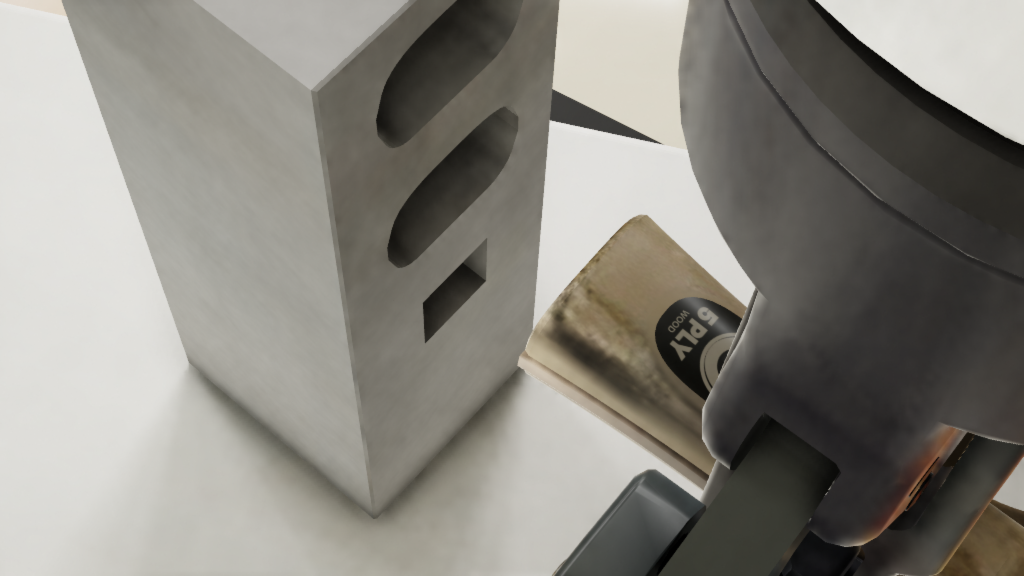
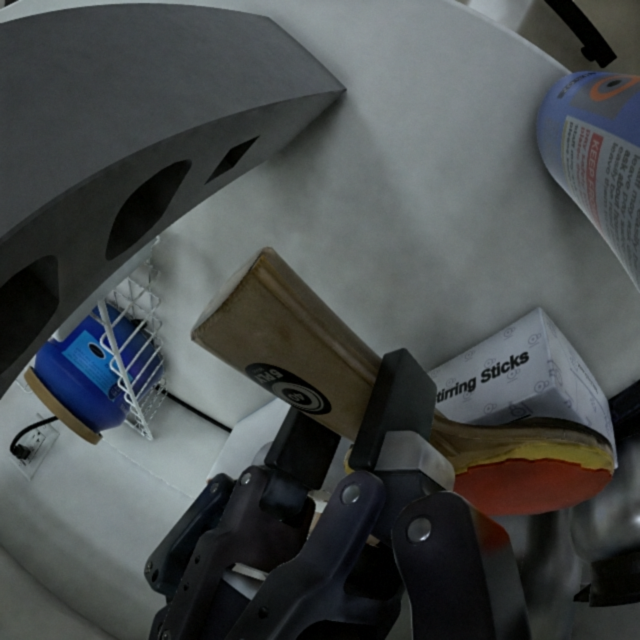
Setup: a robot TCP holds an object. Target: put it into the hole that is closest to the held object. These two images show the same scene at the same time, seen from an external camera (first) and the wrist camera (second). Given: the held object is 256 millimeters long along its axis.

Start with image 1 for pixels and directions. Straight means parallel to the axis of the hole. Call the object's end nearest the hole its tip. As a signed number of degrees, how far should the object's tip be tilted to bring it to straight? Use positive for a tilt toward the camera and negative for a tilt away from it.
-4°
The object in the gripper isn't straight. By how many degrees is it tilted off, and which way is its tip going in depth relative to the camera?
4°, tip toward the camera
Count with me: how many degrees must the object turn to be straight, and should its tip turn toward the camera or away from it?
4 degrees, away from the camera.
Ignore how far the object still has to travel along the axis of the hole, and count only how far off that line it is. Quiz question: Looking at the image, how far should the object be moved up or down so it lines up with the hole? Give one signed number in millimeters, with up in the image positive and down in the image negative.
+1 mm
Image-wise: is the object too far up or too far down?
Too far down
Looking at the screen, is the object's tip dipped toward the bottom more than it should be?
No
